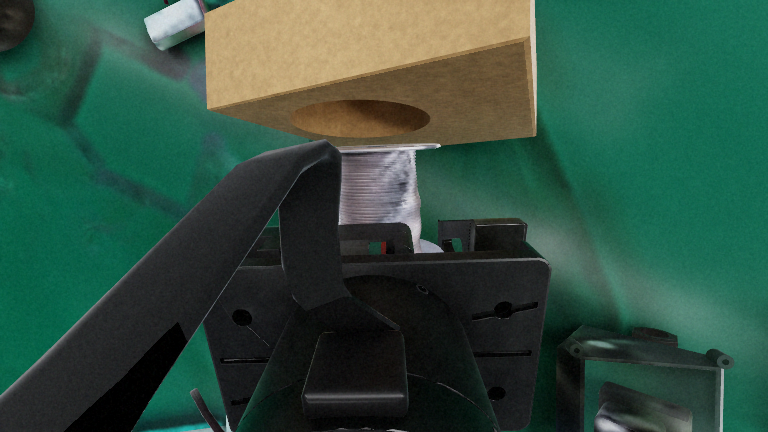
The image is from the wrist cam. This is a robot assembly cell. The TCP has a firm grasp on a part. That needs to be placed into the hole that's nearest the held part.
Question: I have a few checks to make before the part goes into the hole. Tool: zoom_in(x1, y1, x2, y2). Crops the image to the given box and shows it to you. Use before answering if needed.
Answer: zoom_in(270, 20, 540, 290)
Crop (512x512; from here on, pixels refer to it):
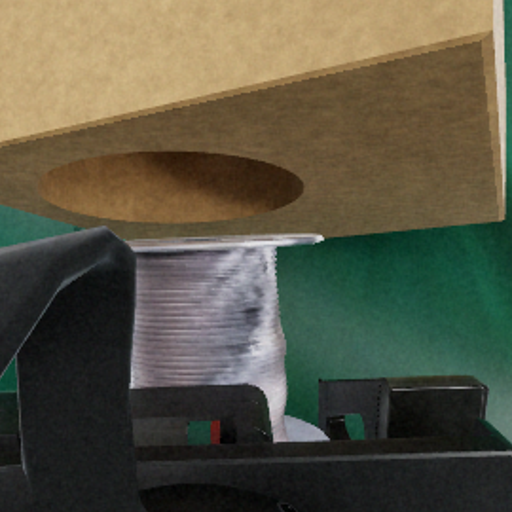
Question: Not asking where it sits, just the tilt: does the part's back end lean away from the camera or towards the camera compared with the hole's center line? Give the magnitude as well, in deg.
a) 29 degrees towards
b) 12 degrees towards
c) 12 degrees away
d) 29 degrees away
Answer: c
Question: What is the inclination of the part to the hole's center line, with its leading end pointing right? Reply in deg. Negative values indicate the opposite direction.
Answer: -2
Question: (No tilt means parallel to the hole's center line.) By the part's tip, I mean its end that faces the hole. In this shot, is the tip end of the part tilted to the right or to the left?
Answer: It's tilted to the left.
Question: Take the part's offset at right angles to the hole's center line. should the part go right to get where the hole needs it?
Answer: no
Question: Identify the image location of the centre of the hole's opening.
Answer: (171,194)
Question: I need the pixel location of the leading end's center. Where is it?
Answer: (193,238)
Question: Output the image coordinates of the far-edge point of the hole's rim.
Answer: (173,223)
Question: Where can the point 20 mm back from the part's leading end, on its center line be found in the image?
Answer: (196,315)
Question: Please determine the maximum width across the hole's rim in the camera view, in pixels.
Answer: 268 px
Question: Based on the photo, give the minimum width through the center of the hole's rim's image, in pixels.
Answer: 72 px
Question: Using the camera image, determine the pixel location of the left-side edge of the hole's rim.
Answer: (37,194)
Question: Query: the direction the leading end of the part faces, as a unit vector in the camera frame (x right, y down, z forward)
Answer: [-0.03, -0.97, -0.24]
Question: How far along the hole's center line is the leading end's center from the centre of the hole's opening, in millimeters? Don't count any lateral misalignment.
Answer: 11 mm
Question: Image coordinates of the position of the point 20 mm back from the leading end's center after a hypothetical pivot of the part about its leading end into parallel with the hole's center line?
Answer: (193,315)
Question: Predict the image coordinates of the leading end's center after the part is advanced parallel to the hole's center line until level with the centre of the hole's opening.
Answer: (192,195)
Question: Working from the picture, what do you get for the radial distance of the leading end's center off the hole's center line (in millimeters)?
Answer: 5 mm
